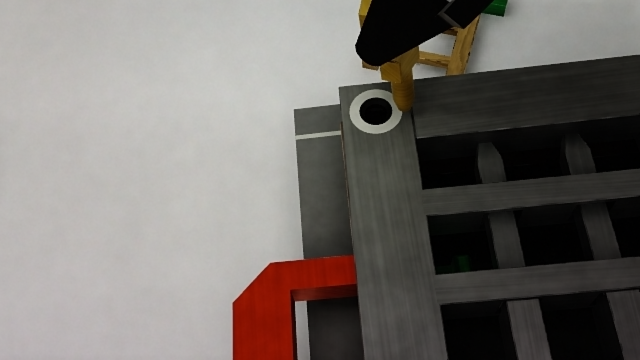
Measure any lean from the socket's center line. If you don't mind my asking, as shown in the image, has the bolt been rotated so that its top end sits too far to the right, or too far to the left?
Its top end sits 5° too far to the left.
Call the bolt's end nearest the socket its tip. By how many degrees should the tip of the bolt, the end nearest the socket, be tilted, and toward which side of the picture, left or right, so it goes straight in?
5° to the left
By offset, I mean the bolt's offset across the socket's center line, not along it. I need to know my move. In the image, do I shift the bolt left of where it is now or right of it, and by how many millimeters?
Left of it, 8.1 mm
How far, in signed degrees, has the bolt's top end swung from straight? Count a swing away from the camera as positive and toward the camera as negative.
+16°
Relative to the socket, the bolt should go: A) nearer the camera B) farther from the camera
B
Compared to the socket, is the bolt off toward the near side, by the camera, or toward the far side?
Toward the near side, 1.3 mm.
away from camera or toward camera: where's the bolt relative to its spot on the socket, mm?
toward camera, 1.3 mm
